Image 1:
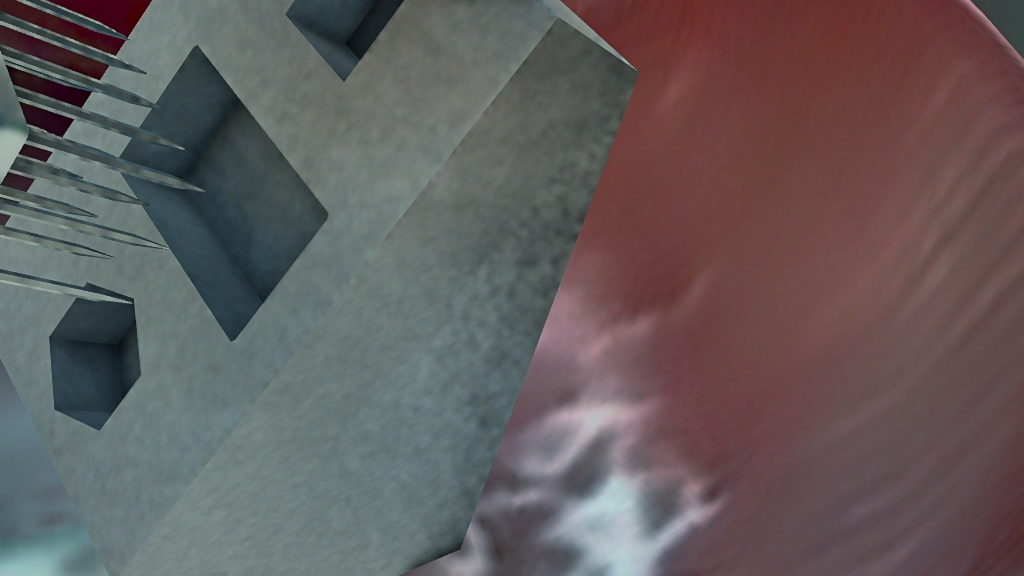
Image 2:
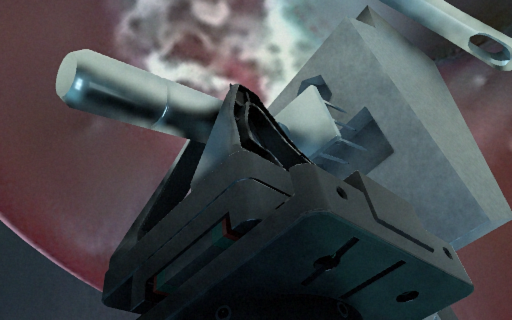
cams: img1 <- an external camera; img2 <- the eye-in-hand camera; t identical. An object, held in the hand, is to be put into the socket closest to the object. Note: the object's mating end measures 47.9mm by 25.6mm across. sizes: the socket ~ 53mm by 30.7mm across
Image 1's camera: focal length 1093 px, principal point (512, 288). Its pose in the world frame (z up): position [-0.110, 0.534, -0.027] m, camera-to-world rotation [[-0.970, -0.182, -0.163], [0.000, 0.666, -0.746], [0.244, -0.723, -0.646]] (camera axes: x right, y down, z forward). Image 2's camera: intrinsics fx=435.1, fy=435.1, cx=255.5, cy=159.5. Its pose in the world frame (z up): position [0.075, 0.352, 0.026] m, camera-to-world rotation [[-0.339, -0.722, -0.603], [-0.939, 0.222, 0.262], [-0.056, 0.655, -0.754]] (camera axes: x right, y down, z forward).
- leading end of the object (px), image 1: (130, 164)
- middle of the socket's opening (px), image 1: (213, 187)
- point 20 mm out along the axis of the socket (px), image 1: (124, 162)
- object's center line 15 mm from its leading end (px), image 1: (46, 138)
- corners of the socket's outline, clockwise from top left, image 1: (196, 43), (330, 215), (232, 344), (114, 163)
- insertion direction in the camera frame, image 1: [0.54, 0.14, 0.83]
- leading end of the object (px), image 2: (322, 157)
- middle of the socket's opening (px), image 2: (345, 158)
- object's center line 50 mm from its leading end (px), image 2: (258, 136)
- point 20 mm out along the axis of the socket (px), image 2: (321, 156)
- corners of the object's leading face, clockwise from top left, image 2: (283, 162), (347, 112), (368, 150), (299, 199)
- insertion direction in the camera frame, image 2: [0.76, 0.04, 0.65]
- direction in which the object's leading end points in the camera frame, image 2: [0.68, 0.18, 0.71]
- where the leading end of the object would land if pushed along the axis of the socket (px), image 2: (345, 158)
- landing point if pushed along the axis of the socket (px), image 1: (214, 188)
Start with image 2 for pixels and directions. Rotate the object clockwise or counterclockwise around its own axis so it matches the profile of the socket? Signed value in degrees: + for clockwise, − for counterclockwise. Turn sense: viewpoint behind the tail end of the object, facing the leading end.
-1
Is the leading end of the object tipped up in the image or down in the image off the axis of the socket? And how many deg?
down, 8 deg
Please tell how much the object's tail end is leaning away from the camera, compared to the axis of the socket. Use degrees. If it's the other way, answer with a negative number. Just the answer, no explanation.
-5
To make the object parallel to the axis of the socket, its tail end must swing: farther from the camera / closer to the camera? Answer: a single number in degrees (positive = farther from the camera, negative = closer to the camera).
5
